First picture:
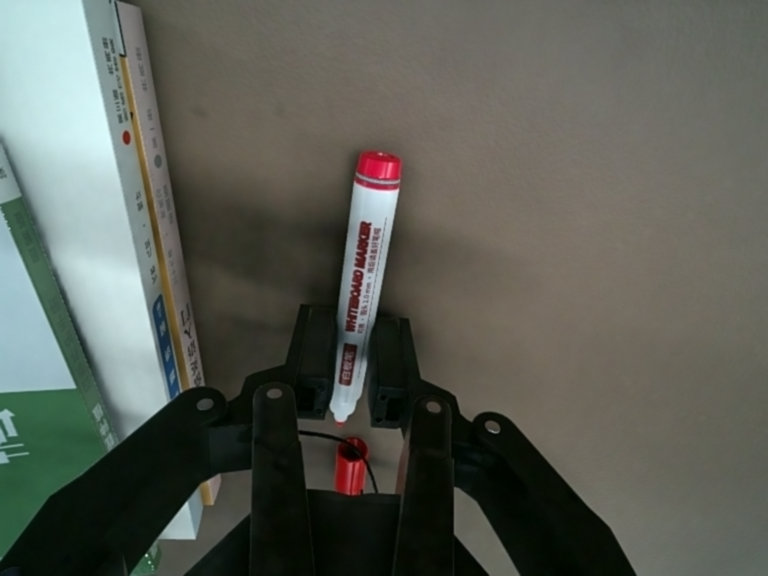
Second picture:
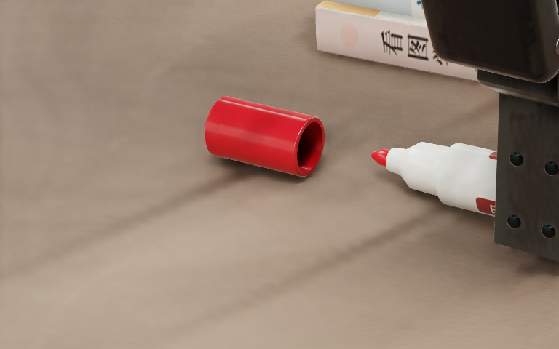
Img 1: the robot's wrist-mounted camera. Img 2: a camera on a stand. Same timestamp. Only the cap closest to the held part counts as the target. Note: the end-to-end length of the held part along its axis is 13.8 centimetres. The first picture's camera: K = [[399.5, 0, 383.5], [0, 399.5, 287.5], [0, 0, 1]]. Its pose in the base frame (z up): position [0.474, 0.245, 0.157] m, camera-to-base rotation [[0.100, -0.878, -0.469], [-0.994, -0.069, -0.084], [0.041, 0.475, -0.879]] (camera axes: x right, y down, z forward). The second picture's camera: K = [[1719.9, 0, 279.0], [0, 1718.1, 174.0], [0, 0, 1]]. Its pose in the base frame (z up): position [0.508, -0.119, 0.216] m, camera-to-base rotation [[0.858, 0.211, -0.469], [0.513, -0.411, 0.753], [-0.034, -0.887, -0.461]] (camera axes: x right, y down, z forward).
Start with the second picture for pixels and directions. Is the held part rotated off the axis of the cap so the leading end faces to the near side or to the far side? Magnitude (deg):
Far side, 4°
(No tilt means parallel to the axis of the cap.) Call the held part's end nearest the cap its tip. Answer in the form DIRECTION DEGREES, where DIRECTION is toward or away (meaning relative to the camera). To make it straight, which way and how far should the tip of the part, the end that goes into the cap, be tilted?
toward 4
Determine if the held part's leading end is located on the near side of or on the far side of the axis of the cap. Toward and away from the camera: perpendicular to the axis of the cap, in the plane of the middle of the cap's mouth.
Far side
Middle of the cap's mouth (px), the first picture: (352, 449)
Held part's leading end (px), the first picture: (339, 425)
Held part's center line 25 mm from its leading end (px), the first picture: (344, 389)
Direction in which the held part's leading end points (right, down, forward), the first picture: [-0.16, 0.86, 0.49]
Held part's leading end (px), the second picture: (372, 154)
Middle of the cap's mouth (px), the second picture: (310, 146)
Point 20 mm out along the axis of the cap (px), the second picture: (375, 162)
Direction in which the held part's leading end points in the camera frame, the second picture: [-0.82, -0.21, 0.53]
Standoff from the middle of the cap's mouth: 14.9 mm
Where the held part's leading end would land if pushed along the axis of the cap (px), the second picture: (324, 143)
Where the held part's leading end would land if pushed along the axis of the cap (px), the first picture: (338, 444)
